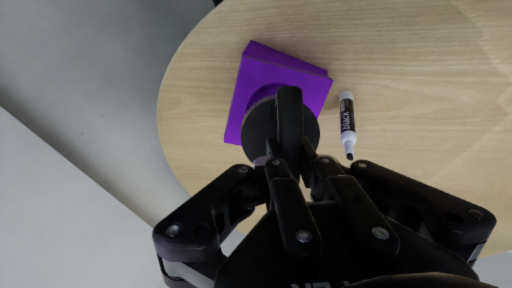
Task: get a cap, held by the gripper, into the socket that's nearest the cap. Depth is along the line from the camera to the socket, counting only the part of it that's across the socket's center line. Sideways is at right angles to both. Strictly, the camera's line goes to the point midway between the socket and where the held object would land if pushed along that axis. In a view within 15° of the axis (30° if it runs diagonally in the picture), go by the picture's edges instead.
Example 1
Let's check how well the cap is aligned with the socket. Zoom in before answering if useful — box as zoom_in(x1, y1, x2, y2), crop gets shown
zoom_in(160, 0, 390, 230)
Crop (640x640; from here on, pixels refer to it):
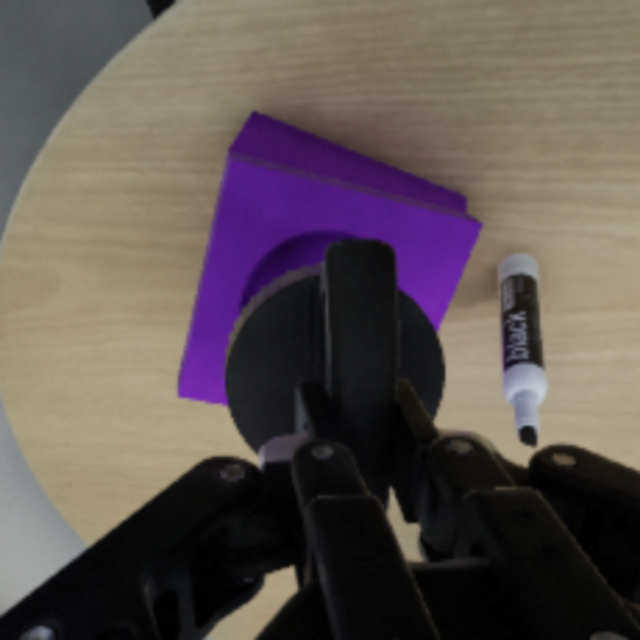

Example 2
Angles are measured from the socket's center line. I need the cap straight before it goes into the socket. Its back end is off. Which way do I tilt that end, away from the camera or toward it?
Away from the camera.

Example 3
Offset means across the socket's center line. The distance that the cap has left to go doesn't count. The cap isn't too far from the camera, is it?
No, it isn't.

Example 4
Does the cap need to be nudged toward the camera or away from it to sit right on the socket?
Away from it

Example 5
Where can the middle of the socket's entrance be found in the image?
(320, 309)

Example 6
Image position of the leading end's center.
(327, 365)

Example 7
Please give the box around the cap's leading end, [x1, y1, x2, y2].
[224, 261, 427, 458]

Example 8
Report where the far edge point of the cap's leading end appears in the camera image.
(365, 449)

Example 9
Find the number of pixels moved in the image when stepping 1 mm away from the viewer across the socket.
2.0

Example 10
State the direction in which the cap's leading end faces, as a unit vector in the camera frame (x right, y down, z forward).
[-0.05, -0.33, 0.94]

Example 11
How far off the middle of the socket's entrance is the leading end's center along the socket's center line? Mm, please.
Hard to tell from this far: about 65 to 96 mm. A closer look would settle it.

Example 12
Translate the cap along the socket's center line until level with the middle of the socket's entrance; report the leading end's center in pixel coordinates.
(295, 287)

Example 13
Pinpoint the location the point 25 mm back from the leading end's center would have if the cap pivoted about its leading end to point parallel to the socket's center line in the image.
(342, 402)

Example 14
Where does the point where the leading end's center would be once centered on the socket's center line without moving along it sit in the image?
(358, 391)
